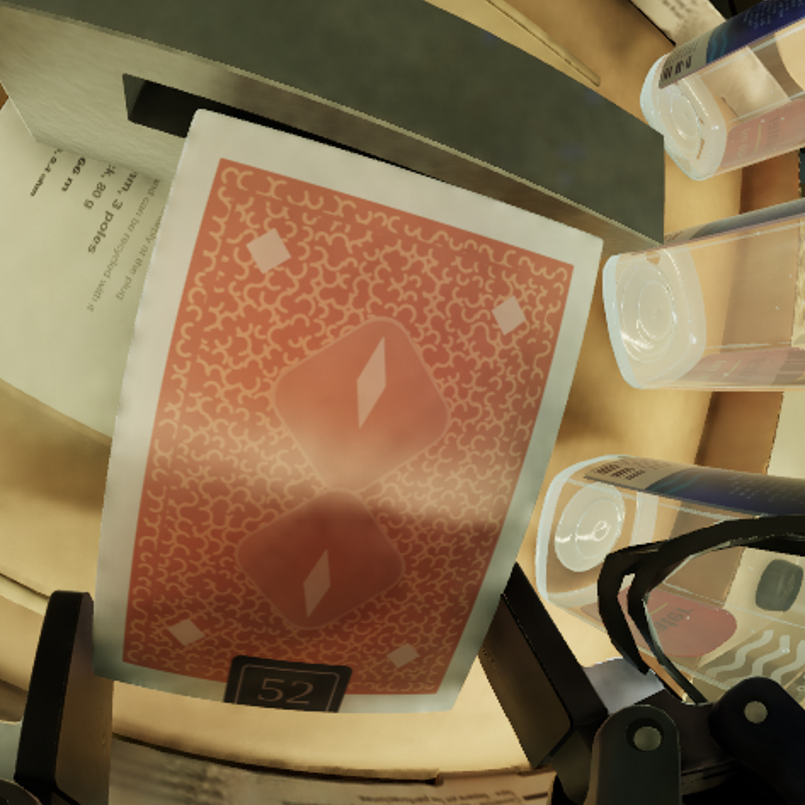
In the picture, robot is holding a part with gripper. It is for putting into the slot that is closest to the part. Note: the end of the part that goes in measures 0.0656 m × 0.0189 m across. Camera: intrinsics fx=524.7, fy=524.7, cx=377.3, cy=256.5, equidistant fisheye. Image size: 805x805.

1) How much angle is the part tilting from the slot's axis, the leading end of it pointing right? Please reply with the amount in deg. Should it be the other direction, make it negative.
+2
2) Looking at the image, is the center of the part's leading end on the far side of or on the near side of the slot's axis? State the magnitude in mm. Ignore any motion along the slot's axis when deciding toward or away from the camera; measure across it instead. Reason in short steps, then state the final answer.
Leading end at (405, 184), slot at (305, 156)
Gap along the axis ≈ 4.4 mm
Pushed straight in, it lands at (410, 159)
Its miss has a component of 21.8 px to the near side
Scale that way ≈ 2.43 px/mm
Offset = 21.8 / 2.43 = 9.0 mm
Answer: Near side, 9.0 mm
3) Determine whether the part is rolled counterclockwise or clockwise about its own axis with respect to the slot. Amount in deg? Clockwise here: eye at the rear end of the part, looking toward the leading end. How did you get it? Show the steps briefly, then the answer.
Across its leading end, its midline runs from (201, 123) to (573, 241)
Matched to the slot, that would run from (200, 118) to (562, 241)
So it's rolled about 6° counterclockwise
Answer: Counterclockwise, 6 deg
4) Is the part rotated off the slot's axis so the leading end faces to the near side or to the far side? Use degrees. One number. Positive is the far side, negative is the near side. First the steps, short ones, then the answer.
If it were straight, the part would be seen about 68° from end-on
It's seen about 77° from end-on
Its rear end leans 77 - 68 = 9° to the far side, so its leading end points to the near side
Answer: -9
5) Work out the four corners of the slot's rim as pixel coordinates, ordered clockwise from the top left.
(121, 71), (495, 201), (442, 224), (128, 121)
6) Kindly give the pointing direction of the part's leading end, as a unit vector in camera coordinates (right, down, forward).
[0.25, -0.96, 0.08]
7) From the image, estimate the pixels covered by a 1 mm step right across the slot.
5.7
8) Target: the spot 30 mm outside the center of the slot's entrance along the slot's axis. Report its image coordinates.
(261, 324)
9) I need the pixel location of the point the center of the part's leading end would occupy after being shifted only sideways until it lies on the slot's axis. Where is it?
(298, 179)
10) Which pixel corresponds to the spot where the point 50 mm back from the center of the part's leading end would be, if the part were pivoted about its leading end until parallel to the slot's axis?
(337, 507)
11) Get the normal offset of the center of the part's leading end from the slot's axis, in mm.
19.4 mm
